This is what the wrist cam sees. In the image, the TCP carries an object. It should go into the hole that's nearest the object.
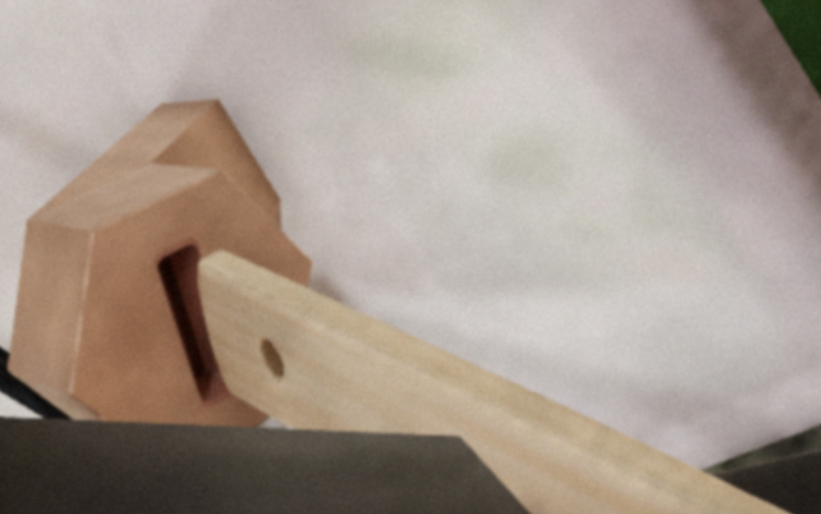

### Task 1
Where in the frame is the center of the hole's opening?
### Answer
[199, 324]
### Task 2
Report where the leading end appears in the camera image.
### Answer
[217, 317]
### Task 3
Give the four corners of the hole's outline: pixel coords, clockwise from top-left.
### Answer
[155, 261], [195, 241], [240, 383], [203, 405]
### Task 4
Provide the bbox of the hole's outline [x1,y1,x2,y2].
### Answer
[155, 241, 240, 405]
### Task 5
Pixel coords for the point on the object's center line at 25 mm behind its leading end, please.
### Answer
[294, 357]
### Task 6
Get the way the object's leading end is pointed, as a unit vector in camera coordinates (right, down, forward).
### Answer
[-0.55, -0.28, 0.78]
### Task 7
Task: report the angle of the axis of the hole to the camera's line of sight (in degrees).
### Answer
35
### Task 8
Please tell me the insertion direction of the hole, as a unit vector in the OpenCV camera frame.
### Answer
[-0.61, -0.15, 0.78]
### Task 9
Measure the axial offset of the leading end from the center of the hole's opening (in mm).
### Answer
14.0
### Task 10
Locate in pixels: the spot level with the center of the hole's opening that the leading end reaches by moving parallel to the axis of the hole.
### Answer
[175, 307]
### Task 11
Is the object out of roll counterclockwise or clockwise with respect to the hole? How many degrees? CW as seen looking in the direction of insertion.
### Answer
1° clockwise
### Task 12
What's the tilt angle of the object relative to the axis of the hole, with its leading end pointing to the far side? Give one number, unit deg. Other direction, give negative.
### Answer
1
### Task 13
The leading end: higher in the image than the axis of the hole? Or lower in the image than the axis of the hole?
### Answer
higher
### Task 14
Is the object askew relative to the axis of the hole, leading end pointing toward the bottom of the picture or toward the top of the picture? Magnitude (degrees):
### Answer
8° up
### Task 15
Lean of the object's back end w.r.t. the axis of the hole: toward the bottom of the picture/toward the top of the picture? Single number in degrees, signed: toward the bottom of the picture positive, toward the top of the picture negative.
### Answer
8
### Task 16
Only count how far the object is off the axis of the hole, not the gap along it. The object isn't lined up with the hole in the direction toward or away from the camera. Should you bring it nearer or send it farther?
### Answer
Farther
